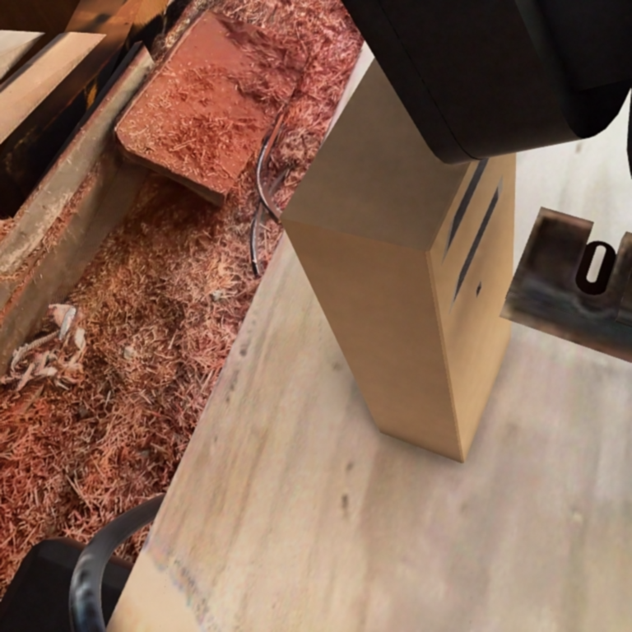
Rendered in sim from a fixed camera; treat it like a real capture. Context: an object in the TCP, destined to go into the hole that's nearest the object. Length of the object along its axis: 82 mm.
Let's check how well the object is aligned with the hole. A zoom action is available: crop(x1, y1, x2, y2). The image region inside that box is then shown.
crop(382, 160, 632, 410)
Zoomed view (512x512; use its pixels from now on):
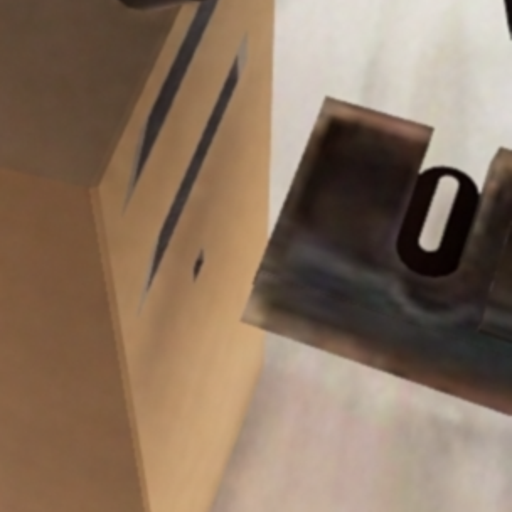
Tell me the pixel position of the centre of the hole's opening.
[193, 170]
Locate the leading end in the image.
[283, 204]
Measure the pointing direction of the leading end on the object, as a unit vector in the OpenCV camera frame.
[-0.90, -0.35, 0.27]
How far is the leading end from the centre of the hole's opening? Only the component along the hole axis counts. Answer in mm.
8.8 mm
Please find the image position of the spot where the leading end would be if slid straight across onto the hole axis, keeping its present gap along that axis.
[282, 189]
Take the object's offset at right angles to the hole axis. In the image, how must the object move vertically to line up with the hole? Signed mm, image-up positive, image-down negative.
+1.4 mm
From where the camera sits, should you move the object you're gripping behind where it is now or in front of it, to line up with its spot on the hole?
In front
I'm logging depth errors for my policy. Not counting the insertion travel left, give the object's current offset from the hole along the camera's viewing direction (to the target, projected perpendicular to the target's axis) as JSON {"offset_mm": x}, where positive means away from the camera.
{"offset_mm": 2.6}
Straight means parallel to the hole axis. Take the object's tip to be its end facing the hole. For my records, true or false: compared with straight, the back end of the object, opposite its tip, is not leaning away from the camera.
False
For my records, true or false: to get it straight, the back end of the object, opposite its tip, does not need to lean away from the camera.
True
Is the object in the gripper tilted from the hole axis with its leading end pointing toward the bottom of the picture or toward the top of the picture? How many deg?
6° up
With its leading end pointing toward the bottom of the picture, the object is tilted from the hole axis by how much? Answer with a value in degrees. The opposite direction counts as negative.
-6
